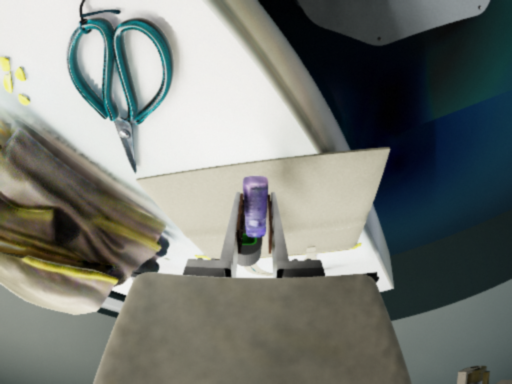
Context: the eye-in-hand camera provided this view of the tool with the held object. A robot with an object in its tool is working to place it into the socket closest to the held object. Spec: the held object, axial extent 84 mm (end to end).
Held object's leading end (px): (255, 233)
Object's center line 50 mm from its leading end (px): (255, 205)
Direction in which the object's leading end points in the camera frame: [0.01, 0.65, 0.76]
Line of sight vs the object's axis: 31 degrees
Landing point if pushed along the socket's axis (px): (255, 243)
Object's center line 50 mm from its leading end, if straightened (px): (257, 208)
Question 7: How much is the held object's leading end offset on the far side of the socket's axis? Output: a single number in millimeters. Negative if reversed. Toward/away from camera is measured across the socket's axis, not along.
-5.4
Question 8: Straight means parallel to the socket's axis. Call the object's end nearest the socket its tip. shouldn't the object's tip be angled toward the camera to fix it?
no
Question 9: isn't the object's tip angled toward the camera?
yes
